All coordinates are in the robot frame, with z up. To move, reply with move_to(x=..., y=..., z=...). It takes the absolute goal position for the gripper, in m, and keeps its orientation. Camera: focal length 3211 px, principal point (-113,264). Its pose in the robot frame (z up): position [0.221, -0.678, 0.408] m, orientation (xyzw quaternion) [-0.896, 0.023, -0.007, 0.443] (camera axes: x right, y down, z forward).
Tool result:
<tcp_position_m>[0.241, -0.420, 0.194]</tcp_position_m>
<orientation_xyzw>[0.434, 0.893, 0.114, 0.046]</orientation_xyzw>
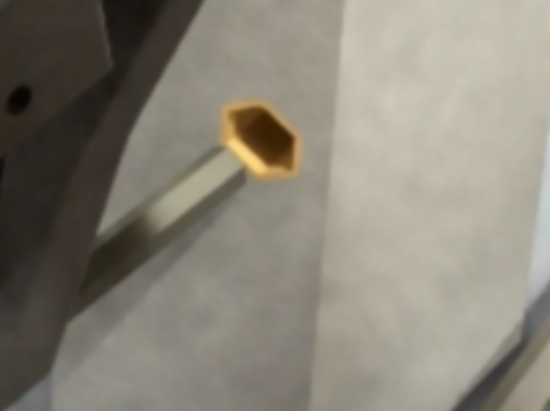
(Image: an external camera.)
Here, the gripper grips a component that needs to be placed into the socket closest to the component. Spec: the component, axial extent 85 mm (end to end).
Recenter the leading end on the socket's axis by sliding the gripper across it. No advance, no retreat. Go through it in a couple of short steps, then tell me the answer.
Now at [0.241, -0.420, 0.194]
Move by [0.002, -0.002, 0.004]
x: 0.241 + 0.002 = 0.243
y: -0.420 - 0.002 = -0.422
z: 0.194 + 0.004 = 0.198
Final answer: move_to(x=0.243, y=-0.422, z=0.198)
